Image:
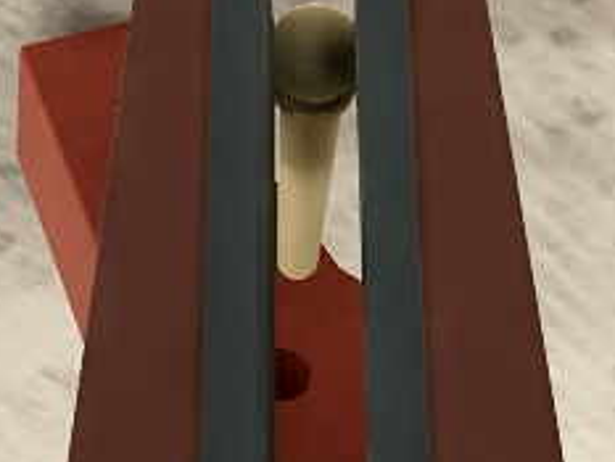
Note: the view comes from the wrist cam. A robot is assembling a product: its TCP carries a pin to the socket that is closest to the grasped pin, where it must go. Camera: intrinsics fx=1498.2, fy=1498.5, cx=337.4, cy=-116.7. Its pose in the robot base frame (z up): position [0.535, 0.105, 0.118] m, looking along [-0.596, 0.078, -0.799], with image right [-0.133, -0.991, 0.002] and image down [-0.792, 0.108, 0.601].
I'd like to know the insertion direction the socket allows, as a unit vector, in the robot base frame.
[-0.96, 0.28, 0.00]
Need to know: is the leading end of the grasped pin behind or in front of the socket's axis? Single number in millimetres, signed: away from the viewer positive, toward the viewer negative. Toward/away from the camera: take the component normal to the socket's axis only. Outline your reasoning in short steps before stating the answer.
Leading end at (296, 268), socket at (281, 374)
Gap along the axis ≈ 7.1 mm
Pushed straight in, it lands at (285, 319)
Its miss has a component of 54.0 px away from the viewer
Scale that way ≈ 9.75 px/mm
Offset = 54.0 / 9.75 = 5.5 mm
Final answer: +5.5
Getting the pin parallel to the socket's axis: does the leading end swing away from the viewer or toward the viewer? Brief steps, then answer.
If it were straight, the pin would be seen about 39° from end-on
It's seen about 35° from end-on
Its rear end leans 39 - 35 = 4° toward the viewer, so its leading end points away from the viewer
Final answer: toward
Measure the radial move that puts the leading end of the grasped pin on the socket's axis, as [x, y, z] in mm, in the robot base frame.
[0.1, 0.2, 5.6]
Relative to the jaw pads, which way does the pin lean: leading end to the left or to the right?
left
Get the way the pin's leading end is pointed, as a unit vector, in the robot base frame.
[-0.98, 0.20, -0.07]
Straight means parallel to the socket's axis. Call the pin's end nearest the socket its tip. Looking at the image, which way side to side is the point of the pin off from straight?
Right
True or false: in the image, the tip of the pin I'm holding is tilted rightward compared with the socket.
True
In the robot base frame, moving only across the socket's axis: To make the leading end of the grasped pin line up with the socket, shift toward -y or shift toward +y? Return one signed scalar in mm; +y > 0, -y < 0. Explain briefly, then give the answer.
Move to the right ≈ 0.6 mm, along [-0.28, -0.95, 0.15]
Move away from the viewer ≈ -5.5 mm, along [-0.04, -0.14, -0.99]
y: 0.6 × -0.95 + -5.5 × -0.14 = 0.2 mm
Final answer: +0.2
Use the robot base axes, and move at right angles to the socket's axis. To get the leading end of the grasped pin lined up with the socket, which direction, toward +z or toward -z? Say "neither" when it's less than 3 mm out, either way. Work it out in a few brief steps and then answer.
Move to the right ≈ 0.6 mm, along [-0.28, -0.95, 0.15]
Move away from the viewer ≈ -5.5 mm, along [-0.04, -0.14, -0.99]
z: 0.6 × 0.15 + -5.5 × -0.99 = 5.5 mm
Final answer: +z
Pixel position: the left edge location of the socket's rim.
(251, 367)
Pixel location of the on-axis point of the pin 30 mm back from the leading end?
(317, 23)
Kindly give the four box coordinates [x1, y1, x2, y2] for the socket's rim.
[251, 348, 311, 400]
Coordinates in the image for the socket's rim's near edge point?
(276, 400)
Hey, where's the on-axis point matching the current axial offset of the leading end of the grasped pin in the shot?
(292, 322)
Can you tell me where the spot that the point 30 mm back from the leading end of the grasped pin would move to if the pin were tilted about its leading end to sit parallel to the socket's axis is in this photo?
(350, 6)
